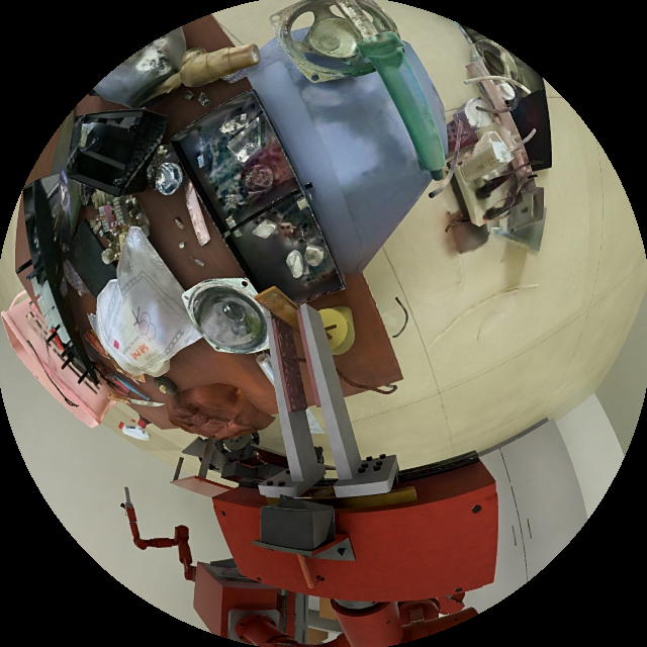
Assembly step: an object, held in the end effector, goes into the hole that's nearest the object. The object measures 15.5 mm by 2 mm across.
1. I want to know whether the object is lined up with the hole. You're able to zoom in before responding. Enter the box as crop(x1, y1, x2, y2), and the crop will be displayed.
crop(230, 290, 340, 400)
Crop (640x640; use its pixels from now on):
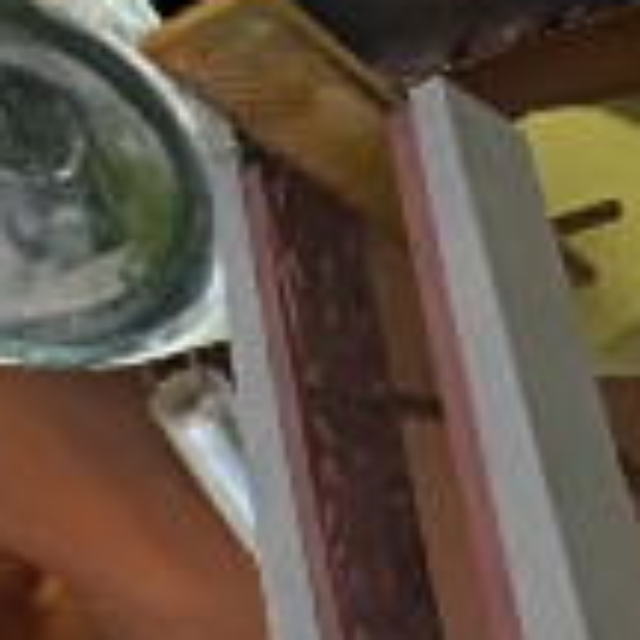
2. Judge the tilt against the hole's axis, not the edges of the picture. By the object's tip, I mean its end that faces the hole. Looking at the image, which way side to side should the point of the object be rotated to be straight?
Left
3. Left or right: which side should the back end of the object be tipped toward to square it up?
Right
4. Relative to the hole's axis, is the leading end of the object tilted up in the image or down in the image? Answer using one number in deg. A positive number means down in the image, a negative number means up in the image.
10
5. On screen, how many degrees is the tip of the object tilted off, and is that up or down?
10°, down
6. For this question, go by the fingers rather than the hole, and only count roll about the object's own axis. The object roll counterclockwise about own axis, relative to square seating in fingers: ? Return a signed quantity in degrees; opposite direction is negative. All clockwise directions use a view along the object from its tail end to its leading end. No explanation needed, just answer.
1
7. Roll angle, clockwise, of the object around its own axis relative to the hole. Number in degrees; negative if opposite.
-1
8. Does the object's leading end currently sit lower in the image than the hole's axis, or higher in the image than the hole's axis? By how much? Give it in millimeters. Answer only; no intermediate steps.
lower, 10 mm
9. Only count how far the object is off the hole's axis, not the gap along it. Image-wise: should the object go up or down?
Up
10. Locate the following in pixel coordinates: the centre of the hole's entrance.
(562, 226)
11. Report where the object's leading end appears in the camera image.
(547, 296)
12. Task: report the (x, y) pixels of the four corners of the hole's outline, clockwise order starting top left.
(502, 233), (618, 197), (623, 218), (507, 254)
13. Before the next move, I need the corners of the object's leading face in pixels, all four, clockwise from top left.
(494, 306), (600, 271), (602, 285), (496, 320)
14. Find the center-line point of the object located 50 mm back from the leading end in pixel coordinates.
(334, 130)
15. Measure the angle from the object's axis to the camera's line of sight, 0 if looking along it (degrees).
32 degrees
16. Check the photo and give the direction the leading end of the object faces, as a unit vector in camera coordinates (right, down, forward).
[0.42, 0.39, 0.82]
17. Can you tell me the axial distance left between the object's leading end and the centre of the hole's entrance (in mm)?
3 mm
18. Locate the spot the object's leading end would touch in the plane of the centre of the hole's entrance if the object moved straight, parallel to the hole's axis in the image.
(556, 300)
